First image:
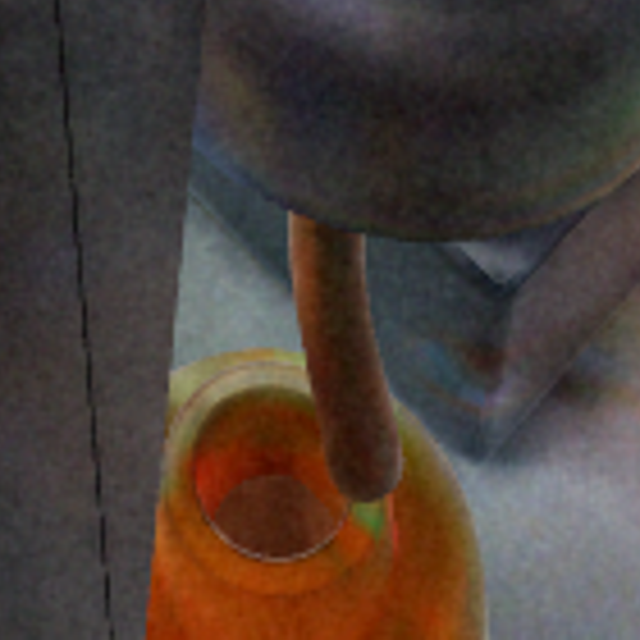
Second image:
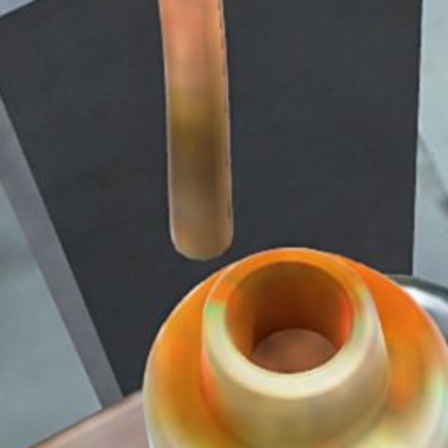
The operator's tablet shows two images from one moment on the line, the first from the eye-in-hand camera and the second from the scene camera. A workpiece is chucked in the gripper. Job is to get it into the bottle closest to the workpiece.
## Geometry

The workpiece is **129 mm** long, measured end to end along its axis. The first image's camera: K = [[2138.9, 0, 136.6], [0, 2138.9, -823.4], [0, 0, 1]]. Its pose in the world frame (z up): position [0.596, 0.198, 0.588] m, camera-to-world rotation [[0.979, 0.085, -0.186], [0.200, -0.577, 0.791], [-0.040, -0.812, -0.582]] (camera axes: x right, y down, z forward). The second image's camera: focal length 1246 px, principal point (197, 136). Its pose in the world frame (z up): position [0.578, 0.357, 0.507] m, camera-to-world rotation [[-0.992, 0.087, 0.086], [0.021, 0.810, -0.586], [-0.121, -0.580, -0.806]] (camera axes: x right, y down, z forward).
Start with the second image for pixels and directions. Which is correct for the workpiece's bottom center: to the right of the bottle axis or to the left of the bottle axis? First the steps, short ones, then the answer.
Bottom at (203, 239), bottle at (288, 317)
Gap along the axis ≈ 13.3 mm
Pushed straight in, it lands at (216, 296)
Its miss has a component of 67.2 px left
Scale that way ≈ 8.37 px/mm
Offset = 67.2 / 8.37 = 8.0 mm
=> Left
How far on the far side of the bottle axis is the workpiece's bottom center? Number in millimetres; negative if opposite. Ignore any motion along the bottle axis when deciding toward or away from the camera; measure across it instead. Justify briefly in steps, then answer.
The second image: bottom at (203, 239), bottle at (288, 317)
The first image: bottom at (363, 462), bottle at (273, 470)
Let g be the gap along the axis, d the offset away from the second image's camera, and s the offset to the right in the second image
s ≈ -8.0 mm
In the second image it looks 9.7 mm out along the axis: 0.46 g + 0.89 d + 0.05 s = 9.7
In the first image it looks 0.8 mm out along the axis: 0.39 g - 0.92 d + 0.04 s = 0.8
Solving: g = 13.4 mm, d = 4.4 mm
=> +4.4
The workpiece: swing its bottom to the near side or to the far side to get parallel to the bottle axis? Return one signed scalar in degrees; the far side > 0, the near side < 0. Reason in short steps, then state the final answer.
Bottom at (203, 239)
30 mm back along its center line: (165, 53)
If it were straight, that would be at (165, 72)
The difference has a component of 19.6 px to the far side
At about 8.28 px/mm, that's 19.6 / 8.28 = 2.4 mm
Its top leans asin(2.4 / 30) = 5° that way, so its bottom points to the near side
=> +5
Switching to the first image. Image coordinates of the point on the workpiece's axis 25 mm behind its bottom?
(367, 344)
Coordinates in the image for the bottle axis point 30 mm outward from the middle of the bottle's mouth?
(272, 307)
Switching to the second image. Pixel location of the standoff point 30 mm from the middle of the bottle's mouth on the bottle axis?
(269, 176)
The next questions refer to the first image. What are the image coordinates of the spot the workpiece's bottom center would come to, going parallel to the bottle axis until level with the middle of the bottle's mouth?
(360, 530)
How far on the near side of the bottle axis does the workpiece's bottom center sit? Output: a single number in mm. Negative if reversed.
+4.5
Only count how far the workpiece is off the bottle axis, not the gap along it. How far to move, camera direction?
4.5 mm away from the camera.
